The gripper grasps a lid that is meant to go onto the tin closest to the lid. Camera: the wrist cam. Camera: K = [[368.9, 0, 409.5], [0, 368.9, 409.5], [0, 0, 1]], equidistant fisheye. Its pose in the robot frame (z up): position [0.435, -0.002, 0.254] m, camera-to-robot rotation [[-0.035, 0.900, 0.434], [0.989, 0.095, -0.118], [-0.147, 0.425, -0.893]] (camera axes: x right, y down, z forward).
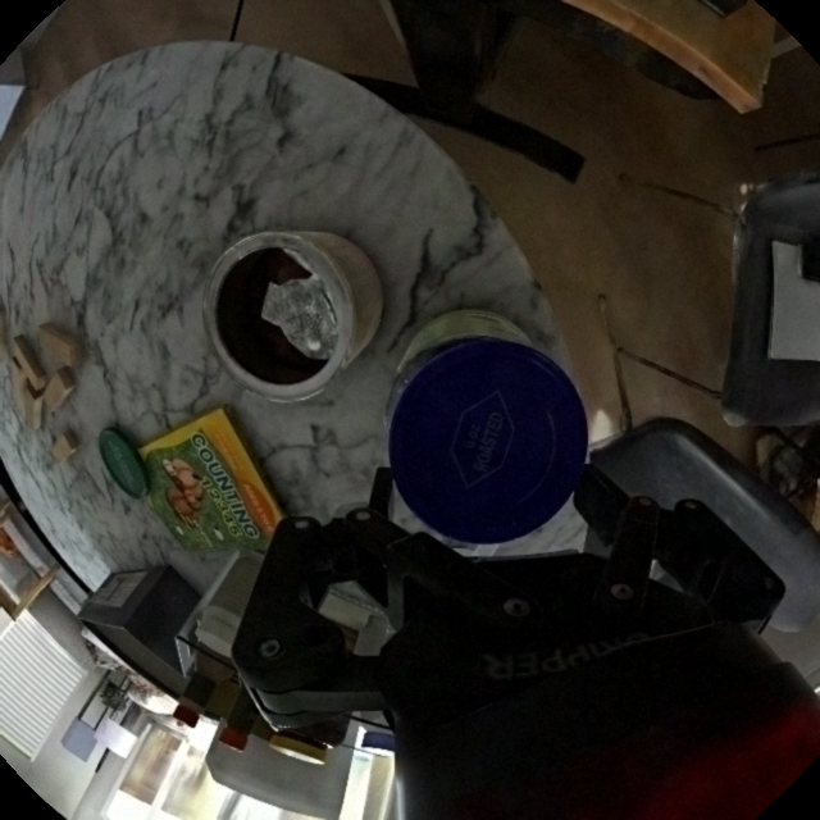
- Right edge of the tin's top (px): (562, 419)
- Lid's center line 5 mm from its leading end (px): (494, 446)

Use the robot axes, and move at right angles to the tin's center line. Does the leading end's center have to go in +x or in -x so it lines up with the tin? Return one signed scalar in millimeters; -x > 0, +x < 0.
-0.7

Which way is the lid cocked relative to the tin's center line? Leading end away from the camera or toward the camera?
Away

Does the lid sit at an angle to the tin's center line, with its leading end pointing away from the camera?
Yes
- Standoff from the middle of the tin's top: 18.0 mm

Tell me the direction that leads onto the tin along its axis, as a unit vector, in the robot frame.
[0.00, 0.00, -1.00]
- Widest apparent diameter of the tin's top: 179 px
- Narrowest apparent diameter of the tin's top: 161 px

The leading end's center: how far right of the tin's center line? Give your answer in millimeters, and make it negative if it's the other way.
8.2

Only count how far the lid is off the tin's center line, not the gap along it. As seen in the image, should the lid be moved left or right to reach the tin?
Left
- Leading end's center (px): (491, 444)

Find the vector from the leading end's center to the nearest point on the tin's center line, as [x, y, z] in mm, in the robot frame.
[0.7, -8.2, 0.0]
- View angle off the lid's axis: 18 deg

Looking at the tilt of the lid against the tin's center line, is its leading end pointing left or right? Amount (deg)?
13 deg left
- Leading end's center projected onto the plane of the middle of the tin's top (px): (489, 424)
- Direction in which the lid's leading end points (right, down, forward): [-0.04, -0.07, 1.00]
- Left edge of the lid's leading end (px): (388, 453)
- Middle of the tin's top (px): (472, 424)

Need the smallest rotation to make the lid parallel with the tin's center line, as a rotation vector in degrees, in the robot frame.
[10, 22, 0]
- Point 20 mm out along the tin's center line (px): (472, 446)
